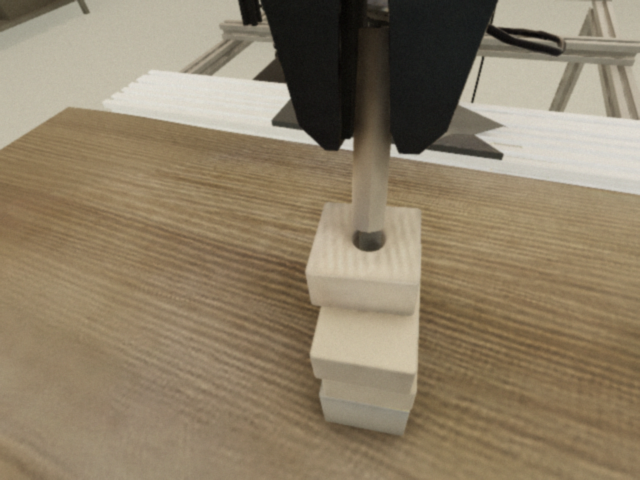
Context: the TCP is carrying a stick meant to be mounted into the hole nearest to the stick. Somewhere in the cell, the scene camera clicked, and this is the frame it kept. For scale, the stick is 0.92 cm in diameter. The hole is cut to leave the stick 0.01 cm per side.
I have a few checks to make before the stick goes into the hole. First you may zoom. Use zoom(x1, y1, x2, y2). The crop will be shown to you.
zoom(270, 90, 490, 310)
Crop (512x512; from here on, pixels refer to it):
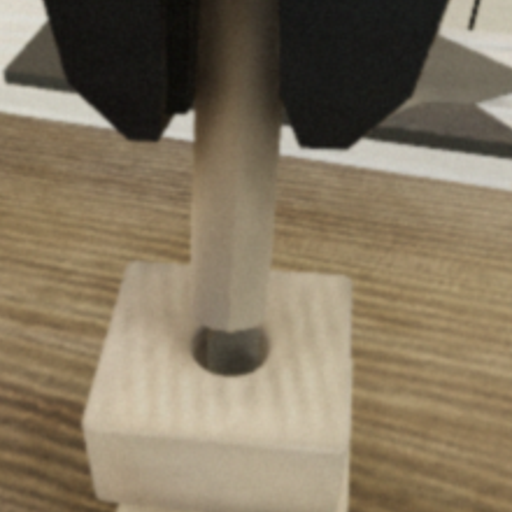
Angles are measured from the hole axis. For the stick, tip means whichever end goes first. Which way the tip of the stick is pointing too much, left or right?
It points too much to the left.
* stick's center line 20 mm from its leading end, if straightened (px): [230, 177]
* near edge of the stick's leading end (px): [227, 333]
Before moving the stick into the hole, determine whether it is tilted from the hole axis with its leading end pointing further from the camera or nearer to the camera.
nearer
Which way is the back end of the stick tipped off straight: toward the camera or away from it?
The back end is tipped away from the camera.
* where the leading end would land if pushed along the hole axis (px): [227, 345]
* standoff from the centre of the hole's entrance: 5.4 mm
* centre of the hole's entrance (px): [230, 344]
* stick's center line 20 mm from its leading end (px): [236, 149]
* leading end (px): [227, 314]
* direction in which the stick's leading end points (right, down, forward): [0.02, 0.87, 0.50]
